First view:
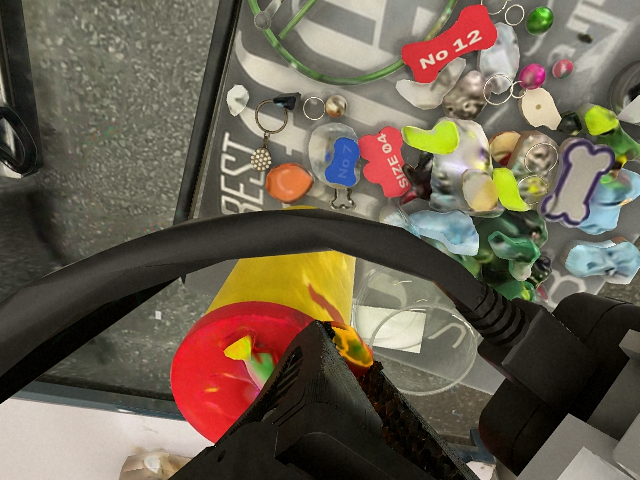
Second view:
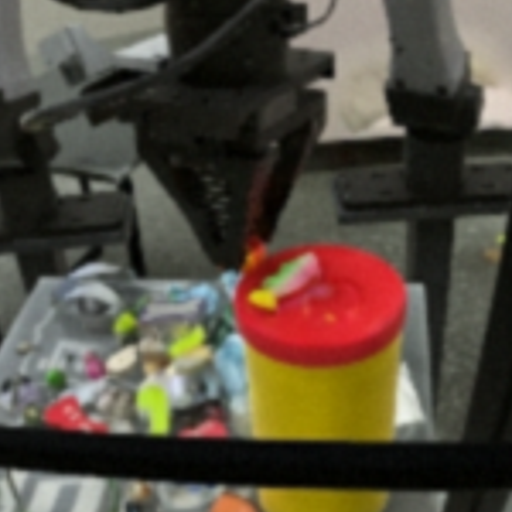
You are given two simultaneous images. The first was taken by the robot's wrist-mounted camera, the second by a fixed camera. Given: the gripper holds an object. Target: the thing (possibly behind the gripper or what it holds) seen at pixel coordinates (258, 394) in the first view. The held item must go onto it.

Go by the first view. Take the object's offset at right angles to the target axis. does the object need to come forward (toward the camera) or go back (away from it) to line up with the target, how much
back, 38.9 mm
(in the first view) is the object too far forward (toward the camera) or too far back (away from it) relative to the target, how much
too far forward, 38.9 mm
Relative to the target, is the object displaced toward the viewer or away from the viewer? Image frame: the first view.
Toward the viewer
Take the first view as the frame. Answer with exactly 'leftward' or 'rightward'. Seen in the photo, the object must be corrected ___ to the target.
leftward
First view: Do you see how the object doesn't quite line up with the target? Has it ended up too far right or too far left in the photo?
It's ended up too far right.
